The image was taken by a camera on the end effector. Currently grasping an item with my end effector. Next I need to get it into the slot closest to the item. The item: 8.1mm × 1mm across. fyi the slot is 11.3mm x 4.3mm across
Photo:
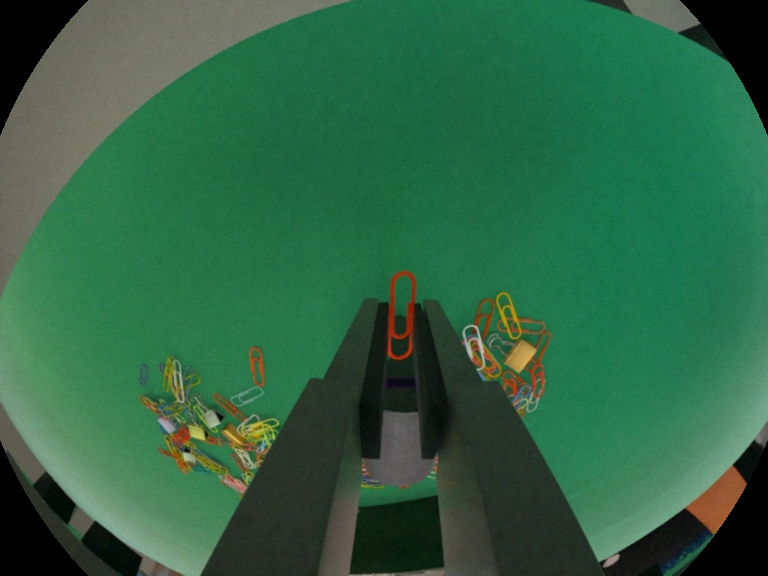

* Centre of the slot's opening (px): (403, 382)
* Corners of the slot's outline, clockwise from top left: (385, 378), (420, 378), (421, 386), (385, 386)
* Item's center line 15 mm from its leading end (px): (401, 314)
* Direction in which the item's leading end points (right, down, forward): [0.00, 0.95, 0.31]
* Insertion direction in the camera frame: [-0.01, 0.95, 0.31]
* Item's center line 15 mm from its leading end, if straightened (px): (401, 314)
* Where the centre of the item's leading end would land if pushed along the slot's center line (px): (398, 382)
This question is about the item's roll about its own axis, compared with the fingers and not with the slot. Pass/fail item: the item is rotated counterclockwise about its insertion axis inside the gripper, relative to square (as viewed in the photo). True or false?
True
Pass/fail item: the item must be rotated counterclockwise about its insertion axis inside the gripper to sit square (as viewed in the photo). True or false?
False
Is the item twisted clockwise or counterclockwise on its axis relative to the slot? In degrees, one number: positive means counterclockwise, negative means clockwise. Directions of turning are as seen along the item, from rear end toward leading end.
13.4
